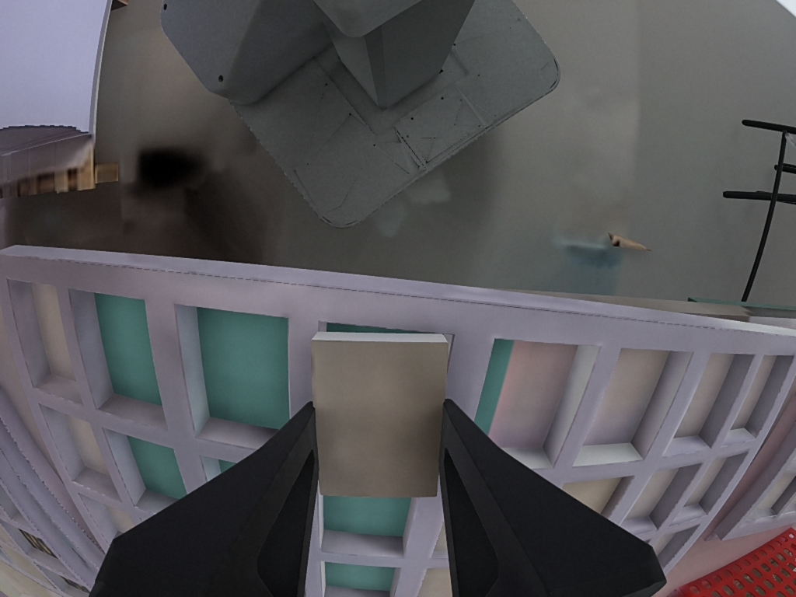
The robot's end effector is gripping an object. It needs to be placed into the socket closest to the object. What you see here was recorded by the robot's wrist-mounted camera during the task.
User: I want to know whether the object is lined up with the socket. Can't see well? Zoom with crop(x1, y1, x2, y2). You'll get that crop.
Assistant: crop(220, 270, 520, 570)
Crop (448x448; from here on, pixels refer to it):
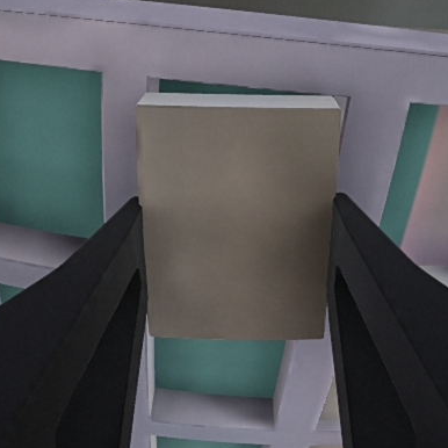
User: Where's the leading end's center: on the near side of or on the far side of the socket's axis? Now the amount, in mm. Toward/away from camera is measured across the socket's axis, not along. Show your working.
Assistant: Leading end at [237, 214], socket at [236, 202]
Gap along the axis ≈ 7.4 mm
Pushed straight in, it lands at [238, 195]
Its miss has a component of 7.5 px to the near side
Scale that way ≈ 3.67 px/mm
Offset = 7.5 / 3.67 = 2.0 mm
Answer: Near side, 2.0 mm
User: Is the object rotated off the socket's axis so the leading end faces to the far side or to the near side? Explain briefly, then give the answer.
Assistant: If it were straight, the object would be seen about 36° from end-on
It's seen about 26° from end-on
Its back end leans 36 - 26 = 10° to the near side, so its leading end points to the far side
Answer: Far side
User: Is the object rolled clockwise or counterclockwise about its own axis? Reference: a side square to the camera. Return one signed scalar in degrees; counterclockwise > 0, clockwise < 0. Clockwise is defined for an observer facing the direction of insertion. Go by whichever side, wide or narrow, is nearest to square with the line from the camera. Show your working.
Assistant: Across its leading end, its midline runs from [148, 211] to [326, 214]
Square to the camera, that would run from [148, 209] to [326, 216]
So it's rolled about 1° counterclockwise
Answer: 1
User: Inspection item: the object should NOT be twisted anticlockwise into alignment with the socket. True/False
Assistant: True
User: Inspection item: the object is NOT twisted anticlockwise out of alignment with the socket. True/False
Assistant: False
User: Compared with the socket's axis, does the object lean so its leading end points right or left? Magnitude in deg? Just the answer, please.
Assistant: 0°
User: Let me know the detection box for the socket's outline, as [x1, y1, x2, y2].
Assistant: [144, 75, 349, 298]
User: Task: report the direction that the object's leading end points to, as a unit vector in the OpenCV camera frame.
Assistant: [-0.03, -0.15, 0.99]
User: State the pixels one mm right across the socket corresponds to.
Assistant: 4.5
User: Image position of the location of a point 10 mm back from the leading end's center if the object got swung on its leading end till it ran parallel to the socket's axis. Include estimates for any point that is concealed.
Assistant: [235, 244]
